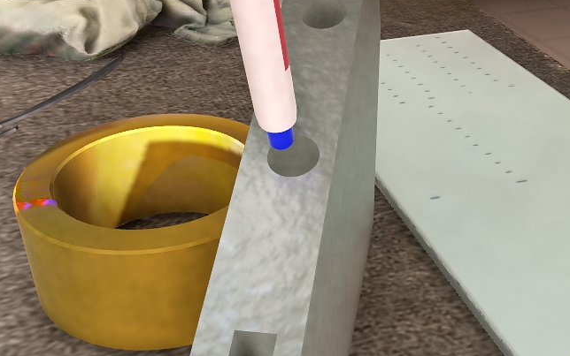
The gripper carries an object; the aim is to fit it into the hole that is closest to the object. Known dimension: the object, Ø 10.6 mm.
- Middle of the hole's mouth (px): (293, 155)
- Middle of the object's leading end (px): (281, 142)
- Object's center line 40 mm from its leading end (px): (258, 18)
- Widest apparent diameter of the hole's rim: 53 px
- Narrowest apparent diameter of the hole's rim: 41 px
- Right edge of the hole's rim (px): (319, 149)
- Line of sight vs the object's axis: 45°
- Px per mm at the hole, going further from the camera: 2.9
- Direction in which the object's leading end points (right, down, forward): [0.08, 0.65, 0.76]
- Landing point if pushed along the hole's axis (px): (283, 148)

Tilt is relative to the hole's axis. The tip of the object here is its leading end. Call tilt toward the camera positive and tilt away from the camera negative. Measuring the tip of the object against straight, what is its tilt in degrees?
+5°

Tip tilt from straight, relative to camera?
5° toward the camera.

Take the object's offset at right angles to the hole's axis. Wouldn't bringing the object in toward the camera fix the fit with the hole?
Yes

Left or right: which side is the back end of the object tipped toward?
Right

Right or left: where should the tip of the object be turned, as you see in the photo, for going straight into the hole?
right
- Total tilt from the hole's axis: 5°
